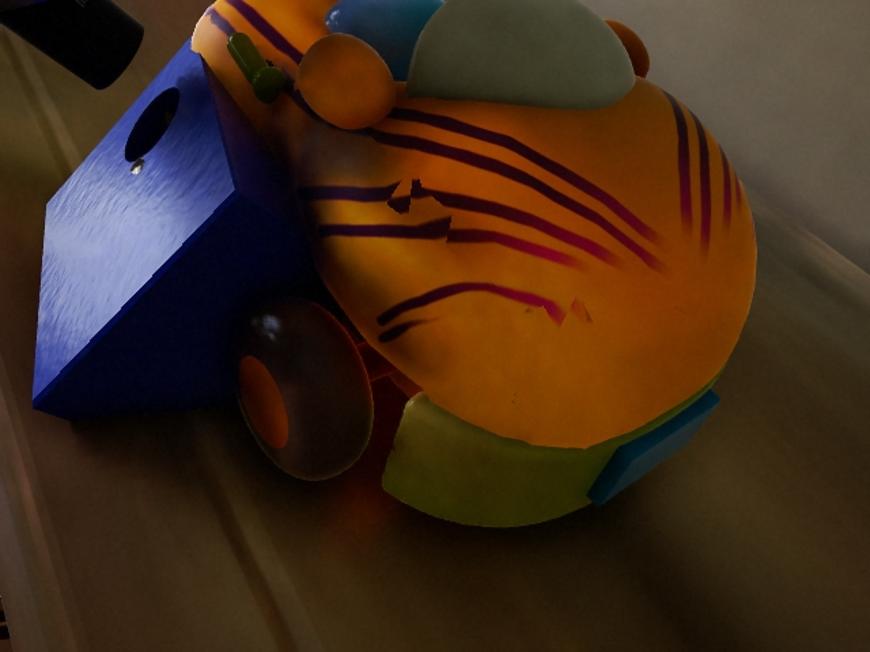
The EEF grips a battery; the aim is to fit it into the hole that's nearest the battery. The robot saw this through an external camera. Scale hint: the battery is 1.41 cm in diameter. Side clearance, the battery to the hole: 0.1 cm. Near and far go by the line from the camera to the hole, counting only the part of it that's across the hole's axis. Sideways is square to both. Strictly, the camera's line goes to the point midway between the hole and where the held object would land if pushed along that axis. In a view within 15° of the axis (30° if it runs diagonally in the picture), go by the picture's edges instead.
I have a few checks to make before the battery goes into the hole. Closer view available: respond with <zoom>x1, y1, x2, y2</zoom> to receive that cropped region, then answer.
<zoom>0, 0, 290, 290</zoom>
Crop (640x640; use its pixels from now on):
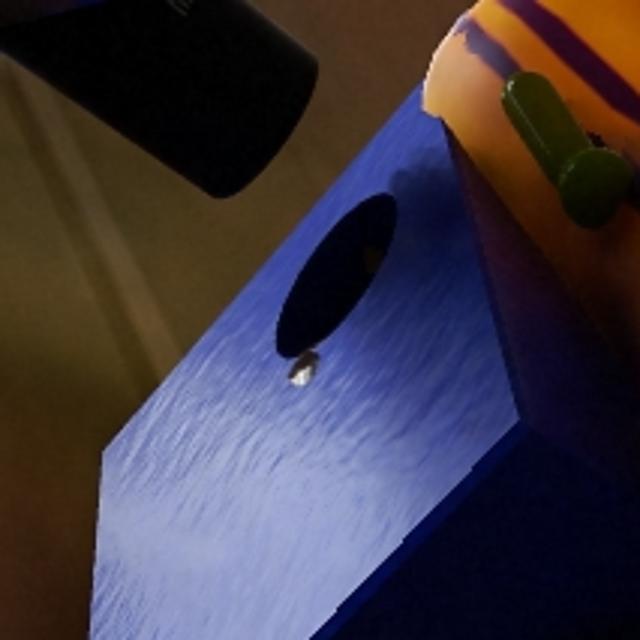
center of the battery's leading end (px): (267,129)
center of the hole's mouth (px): (335,275)
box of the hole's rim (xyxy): [275, 193, 397, 359]
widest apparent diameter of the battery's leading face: 175 px
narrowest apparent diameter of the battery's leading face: 47 px
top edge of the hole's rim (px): (390,194)
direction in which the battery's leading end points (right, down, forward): [0.60, 0.41, 0.69]
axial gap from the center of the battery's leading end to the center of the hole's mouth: 9.0 mm
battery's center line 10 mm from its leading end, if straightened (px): (147,41)
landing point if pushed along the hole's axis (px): (365,200)

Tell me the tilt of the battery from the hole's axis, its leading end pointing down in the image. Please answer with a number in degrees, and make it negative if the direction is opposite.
0

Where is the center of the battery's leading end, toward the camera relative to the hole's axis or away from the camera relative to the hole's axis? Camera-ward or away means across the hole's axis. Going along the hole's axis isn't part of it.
away
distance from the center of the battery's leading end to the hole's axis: 7.9 mm
